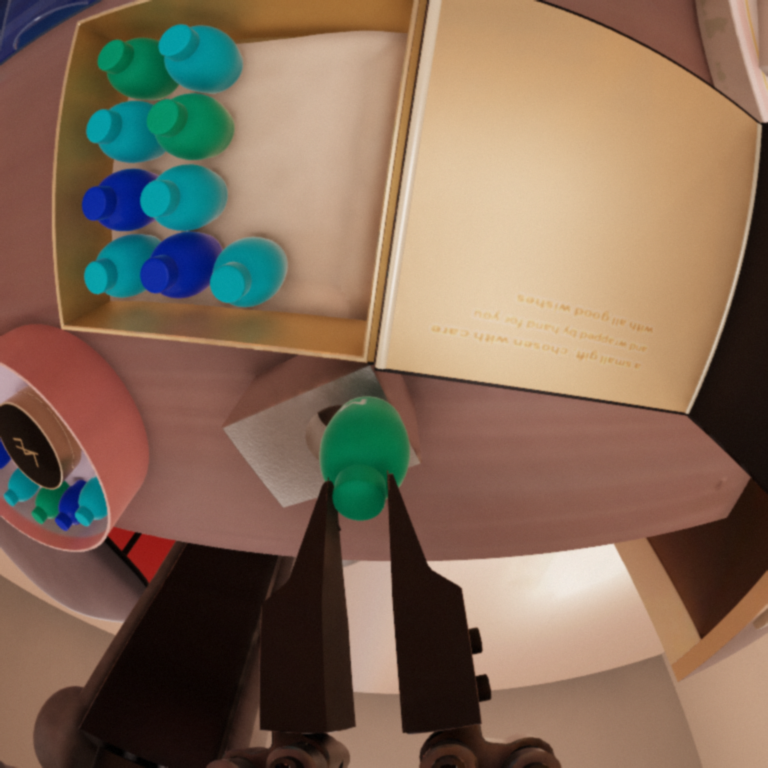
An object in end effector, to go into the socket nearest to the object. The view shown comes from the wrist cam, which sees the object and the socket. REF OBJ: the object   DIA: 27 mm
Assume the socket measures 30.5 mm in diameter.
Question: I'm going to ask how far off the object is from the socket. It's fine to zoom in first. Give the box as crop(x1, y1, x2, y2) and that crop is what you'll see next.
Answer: crop(220, 230, 540, 550)
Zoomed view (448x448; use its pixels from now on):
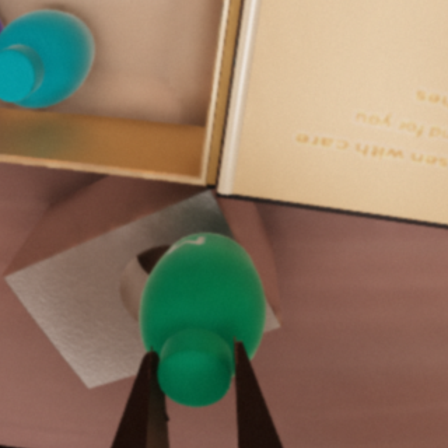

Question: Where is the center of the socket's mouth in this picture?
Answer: [174, 293]

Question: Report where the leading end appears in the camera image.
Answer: [207, 275]

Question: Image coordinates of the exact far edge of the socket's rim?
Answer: [170, 336]

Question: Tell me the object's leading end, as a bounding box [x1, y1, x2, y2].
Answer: [160, 230, 255, 316]

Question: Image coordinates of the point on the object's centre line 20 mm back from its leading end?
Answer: [201, 318]

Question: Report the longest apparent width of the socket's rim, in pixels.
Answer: 112

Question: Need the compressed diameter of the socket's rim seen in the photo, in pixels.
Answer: 91

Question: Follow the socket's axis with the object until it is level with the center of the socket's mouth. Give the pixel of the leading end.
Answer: [209, 254]

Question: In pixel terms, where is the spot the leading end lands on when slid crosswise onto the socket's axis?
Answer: [171, 316]

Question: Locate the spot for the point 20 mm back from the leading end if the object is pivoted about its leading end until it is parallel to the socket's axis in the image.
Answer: [203, 326]

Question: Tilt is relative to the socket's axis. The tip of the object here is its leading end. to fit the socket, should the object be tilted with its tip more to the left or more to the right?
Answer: left

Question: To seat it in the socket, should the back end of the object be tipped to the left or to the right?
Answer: right

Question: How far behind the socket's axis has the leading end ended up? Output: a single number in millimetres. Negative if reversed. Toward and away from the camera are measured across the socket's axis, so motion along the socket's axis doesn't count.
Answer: -13.9

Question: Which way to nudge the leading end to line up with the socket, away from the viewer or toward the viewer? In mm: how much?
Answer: 13.9 mm away

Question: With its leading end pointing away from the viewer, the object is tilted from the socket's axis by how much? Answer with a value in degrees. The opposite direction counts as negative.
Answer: 6
